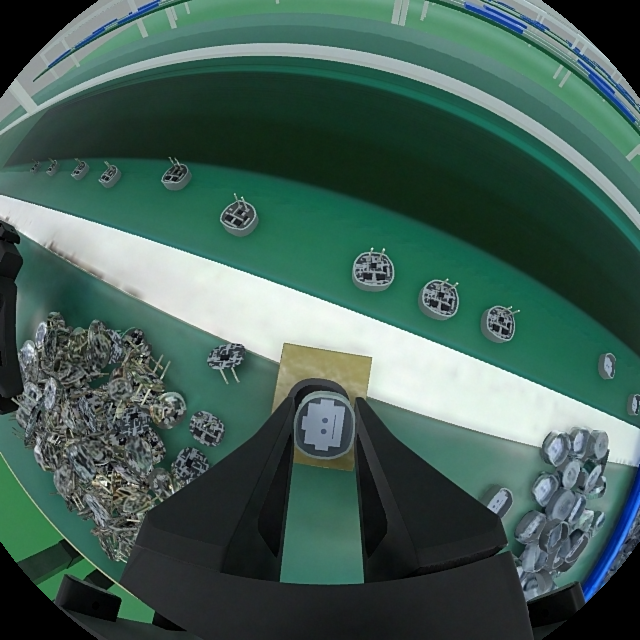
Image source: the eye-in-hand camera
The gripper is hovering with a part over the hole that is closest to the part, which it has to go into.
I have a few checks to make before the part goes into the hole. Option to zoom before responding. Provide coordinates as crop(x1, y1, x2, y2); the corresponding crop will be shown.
crop(250, 350, 390, 490)
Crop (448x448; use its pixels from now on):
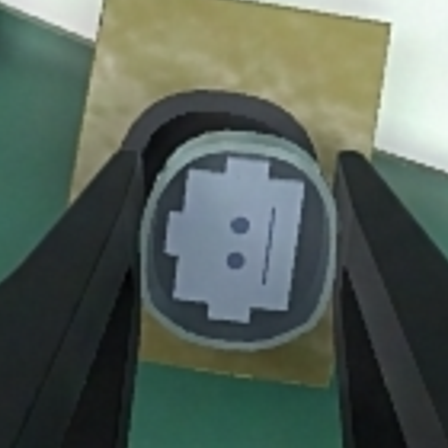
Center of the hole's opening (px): [214, 207]
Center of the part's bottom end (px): [238, 230]
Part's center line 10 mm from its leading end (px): [237, 251]
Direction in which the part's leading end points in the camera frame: [0.02, 0.10, 0.99]

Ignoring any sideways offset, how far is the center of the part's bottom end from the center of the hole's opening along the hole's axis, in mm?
Can't tell exactly when looking along the axis: probably 22 to 38 mm. A look from the side would settle it.
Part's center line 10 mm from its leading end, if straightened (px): [239, 242]
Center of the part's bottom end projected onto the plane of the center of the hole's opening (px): [236, 207]

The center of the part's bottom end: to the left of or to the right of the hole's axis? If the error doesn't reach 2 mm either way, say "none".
Right

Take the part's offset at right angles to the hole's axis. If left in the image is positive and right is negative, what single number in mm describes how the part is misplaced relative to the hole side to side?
-3.8 mm

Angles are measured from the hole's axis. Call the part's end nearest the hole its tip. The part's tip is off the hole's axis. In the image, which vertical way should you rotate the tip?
Down
